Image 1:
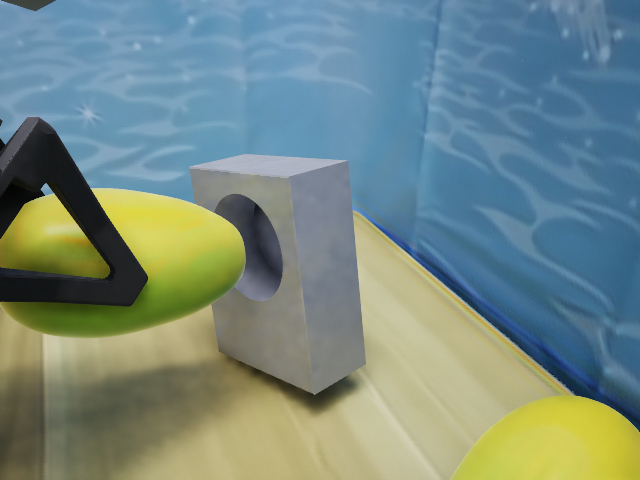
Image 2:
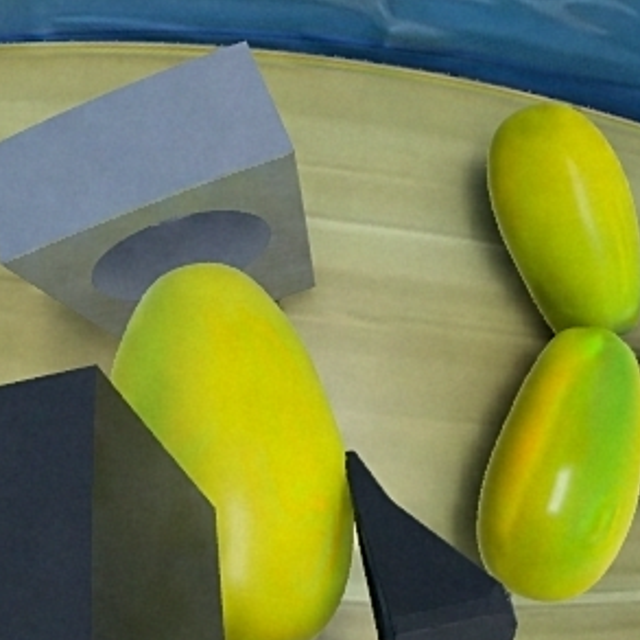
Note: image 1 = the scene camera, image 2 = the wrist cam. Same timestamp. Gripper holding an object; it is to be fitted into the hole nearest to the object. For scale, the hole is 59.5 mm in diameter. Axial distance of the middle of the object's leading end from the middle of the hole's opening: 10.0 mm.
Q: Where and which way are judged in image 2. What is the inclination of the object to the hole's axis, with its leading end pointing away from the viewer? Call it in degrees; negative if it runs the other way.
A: 12
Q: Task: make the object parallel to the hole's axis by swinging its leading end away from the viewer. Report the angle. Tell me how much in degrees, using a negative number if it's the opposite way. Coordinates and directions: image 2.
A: -12
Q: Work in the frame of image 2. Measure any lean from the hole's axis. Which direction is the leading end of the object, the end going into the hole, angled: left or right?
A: right
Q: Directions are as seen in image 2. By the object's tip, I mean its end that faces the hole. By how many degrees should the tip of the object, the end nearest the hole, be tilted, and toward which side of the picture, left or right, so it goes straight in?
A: 8° to the left
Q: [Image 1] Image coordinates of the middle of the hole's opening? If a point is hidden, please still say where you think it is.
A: (245, 248)
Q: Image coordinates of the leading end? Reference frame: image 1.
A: (233, 255)
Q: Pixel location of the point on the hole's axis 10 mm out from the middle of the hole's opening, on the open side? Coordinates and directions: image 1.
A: (230, 253)
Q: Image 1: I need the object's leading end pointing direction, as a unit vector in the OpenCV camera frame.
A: [0.79, -0.03, 0.61]
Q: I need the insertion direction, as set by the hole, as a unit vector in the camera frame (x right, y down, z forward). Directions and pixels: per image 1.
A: [0.71, -0.27, 0.65]
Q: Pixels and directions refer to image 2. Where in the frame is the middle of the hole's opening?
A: (182, 260)
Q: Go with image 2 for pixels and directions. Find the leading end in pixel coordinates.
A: (199, 285)
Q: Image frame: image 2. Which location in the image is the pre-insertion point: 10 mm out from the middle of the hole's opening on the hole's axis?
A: (190, 288)
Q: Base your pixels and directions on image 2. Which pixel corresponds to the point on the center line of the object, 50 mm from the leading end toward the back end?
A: (218, 437)
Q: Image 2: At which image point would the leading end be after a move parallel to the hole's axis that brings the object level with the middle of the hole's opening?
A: (190, 257)
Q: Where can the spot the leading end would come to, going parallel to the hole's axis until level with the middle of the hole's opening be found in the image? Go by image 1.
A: (248, 249)
